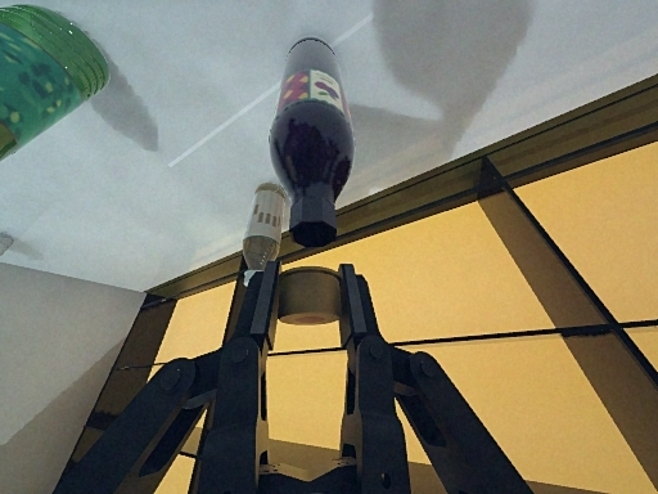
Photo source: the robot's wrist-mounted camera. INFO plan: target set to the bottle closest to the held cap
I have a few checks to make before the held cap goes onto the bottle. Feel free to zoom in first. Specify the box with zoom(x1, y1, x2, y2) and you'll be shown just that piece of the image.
zoom(230, 190, 390, 350)
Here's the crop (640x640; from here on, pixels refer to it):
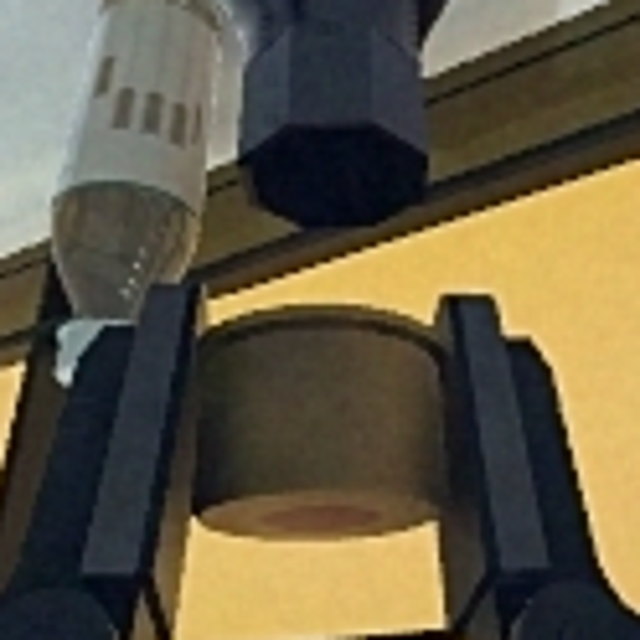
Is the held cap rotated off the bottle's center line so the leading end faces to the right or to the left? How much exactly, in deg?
0°
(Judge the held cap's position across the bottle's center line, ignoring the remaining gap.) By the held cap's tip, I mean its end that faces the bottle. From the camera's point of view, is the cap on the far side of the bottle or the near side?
The far side
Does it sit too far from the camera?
Yes.
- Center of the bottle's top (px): x=335, y=181
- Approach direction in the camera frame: [-0.04, -0.85, 0.53]
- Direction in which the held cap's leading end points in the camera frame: [-0.04, -0.85, 0.53]
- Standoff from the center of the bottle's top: 20.4 mm
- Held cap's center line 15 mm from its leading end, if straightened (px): x=320, y=476
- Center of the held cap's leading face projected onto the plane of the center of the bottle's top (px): x=324, y=226
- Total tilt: 0°
